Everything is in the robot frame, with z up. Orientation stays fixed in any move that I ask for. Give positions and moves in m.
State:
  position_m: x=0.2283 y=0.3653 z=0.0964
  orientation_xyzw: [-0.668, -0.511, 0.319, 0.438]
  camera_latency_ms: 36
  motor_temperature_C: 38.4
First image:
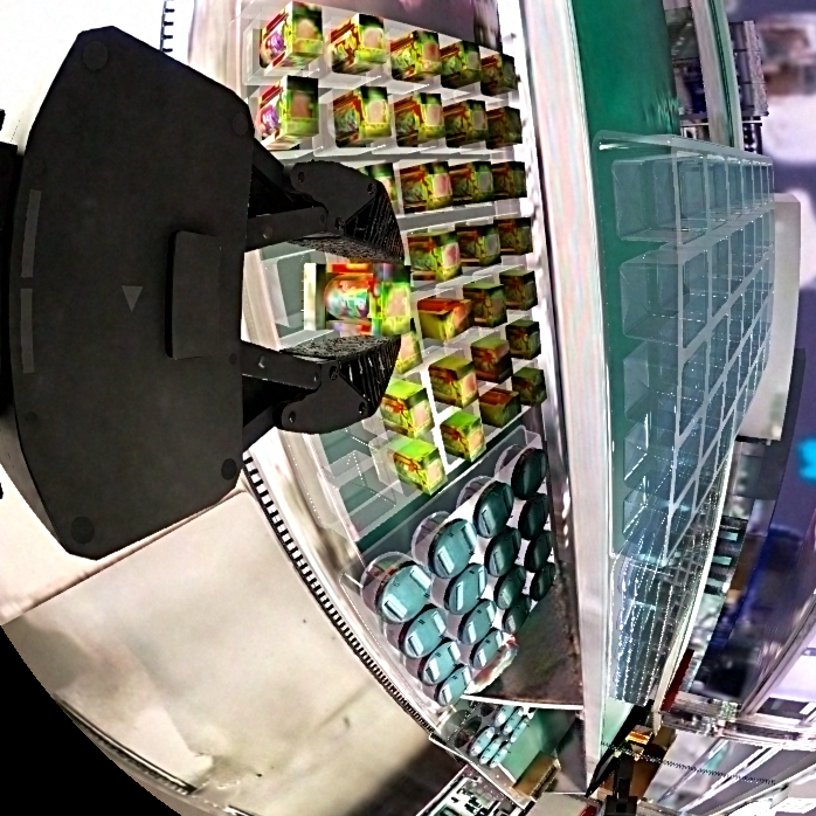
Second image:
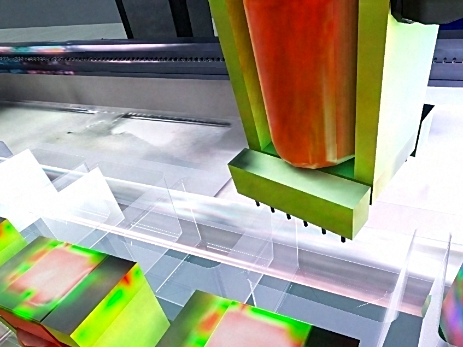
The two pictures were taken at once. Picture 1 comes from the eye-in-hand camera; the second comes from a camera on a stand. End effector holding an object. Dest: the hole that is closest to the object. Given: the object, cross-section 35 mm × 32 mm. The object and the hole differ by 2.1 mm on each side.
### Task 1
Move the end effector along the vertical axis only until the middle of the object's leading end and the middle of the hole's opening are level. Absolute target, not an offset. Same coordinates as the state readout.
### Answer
x=0.2283 y=0.3653 z=0.0781
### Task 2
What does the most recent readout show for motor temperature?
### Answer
38.4 C
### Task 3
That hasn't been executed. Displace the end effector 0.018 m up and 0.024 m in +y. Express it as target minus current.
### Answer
x=0.0000 y=0.0240 z=0.0180
